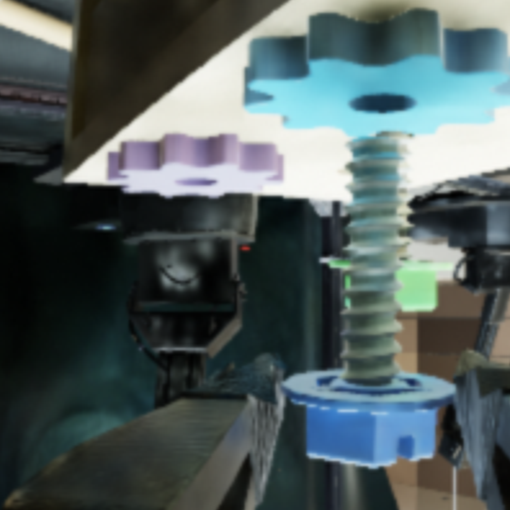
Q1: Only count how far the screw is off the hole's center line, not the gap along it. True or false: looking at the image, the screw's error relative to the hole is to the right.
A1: False
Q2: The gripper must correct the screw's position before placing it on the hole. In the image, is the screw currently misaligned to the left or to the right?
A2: To the left
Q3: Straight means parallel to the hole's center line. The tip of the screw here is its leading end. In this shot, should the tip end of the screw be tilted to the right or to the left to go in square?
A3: It should be tilted to the left.
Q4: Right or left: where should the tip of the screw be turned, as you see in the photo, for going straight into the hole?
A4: left
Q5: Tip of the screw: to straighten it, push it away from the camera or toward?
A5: Away
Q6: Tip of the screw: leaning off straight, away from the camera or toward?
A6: Toward
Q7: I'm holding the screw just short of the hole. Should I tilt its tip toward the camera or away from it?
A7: Away from the camera.
